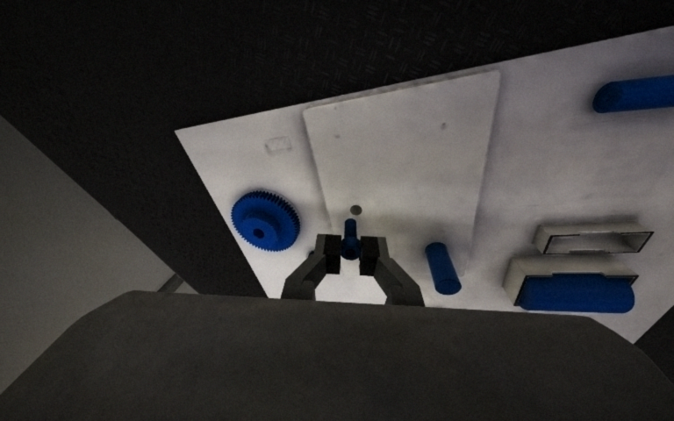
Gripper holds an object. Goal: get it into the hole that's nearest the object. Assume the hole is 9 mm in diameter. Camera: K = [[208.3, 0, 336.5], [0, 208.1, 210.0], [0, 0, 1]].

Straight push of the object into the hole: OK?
No. Swing the object's rear end 7 degrees left and 3 degrees toward the camera, pivoting on its leading end. Shift the object 2 mm right. Then slide it straight in.

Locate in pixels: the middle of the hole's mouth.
[356, 210]

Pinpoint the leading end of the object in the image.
[350, 222]

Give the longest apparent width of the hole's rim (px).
12 px

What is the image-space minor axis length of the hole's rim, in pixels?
10 px

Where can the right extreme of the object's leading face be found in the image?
[356, 223]

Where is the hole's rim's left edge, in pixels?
[350, 209]

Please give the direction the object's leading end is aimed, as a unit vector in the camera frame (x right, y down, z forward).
[0.05, -0.60, 0.80]

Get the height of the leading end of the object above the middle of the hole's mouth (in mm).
16 mm

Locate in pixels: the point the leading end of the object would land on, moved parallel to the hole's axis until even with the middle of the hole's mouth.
[352, 210]
